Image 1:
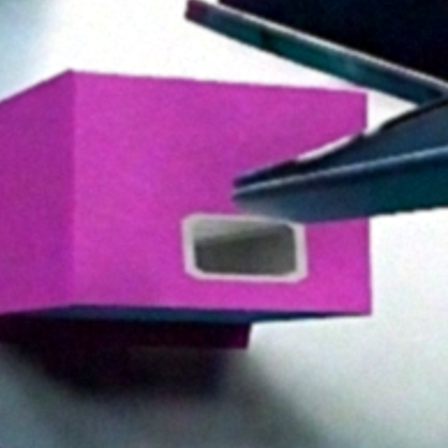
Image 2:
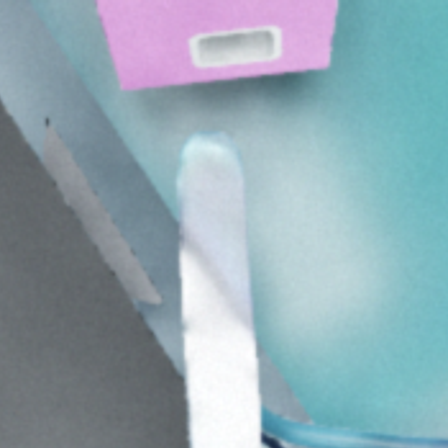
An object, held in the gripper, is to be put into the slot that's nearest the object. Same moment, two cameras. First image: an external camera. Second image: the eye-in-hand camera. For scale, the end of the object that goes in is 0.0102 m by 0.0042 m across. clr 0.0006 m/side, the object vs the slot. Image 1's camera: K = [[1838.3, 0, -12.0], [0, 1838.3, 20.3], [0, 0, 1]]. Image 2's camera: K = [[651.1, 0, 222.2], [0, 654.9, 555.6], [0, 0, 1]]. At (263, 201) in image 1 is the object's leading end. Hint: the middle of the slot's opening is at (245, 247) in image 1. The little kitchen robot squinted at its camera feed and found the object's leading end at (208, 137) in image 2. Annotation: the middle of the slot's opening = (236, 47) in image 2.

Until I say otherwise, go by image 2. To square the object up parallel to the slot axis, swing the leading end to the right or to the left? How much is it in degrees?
Left, 1°
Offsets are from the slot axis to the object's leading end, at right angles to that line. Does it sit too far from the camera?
No.
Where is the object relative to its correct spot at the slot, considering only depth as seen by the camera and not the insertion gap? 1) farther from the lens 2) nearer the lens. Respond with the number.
2
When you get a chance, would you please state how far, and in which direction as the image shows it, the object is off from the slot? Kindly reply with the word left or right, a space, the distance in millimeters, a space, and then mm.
left 5.0 mm
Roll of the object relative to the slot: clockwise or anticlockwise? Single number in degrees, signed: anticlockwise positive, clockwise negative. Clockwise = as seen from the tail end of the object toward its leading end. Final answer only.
-10
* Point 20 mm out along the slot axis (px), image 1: (339, 233)
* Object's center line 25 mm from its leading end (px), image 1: (396, 169)
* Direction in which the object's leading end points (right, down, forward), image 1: [-0.29, 0.19, 0.94]
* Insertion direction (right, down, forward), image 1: [-0.30, 0.18, 0.94]
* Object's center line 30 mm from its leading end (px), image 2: (220, 346)
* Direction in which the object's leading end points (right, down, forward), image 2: [-0.06, -1.00, 0.00]
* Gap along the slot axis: 14.7 mm
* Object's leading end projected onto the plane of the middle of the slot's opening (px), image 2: (201, 34)
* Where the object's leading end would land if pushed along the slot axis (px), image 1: (199, 214)
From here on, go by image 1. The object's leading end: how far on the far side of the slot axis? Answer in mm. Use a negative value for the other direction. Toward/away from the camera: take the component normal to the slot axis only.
-4.2
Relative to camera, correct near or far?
Far
